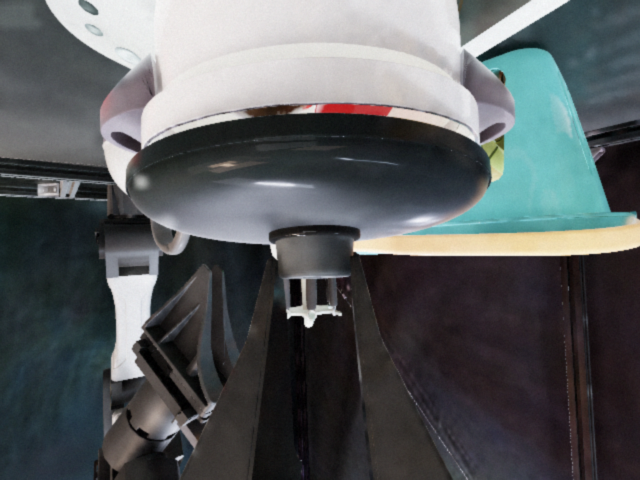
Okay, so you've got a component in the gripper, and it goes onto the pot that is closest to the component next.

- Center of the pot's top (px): (313, 166)
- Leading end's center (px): (311, 191)
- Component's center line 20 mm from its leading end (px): (312, 245)
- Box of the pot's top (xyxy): [141, 101, 478, 192]
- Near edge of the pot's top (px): (311, 99)
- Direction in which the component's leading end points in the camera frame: [-0.04, -0.99, 0.14]
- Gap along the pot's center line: 10.3 mm
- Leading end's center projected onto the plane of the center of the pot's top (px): (309, 163)
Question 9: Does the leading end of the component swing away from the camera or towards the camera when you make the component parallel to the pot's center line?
Towards
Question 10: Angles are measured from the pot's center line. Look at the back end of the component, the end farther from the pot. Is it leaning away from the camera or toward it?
Toward it
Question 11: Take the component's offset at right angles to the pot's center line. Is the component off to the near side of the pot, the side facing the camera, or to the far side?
near
